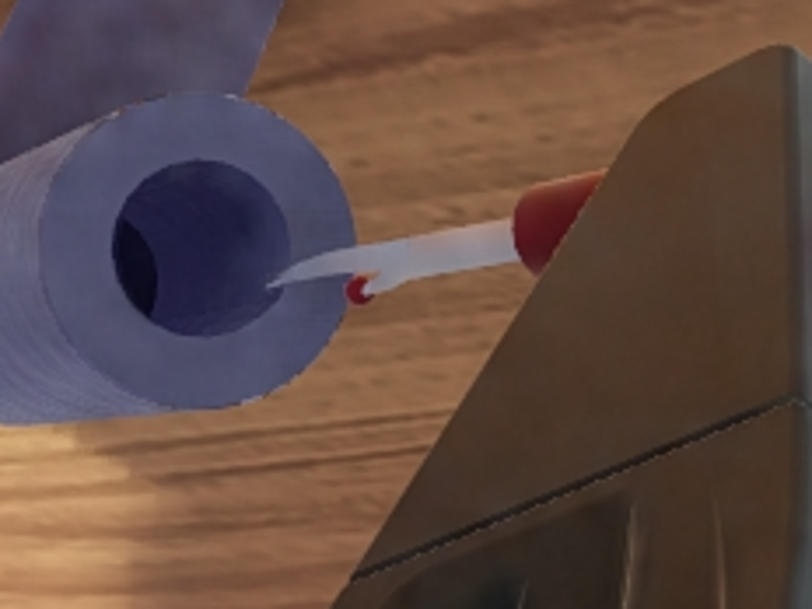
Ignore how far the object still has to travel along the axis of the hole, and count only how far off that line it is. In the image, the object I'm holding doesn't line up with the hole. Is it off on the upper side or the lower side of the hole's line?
lower

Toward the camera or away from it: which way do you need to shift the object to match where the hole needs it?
Toward

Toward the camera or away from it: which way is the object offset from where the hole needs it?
Away

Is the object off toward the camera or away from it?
away

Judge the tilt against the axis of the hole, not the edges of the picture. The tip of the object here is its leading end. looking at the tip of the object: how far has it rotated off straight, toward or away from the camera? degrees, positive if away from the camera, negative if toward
-18°

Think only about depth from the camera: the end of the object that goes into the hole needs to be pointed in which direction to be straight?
Away from the camera

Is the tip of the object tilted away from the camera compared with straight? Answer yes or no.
no
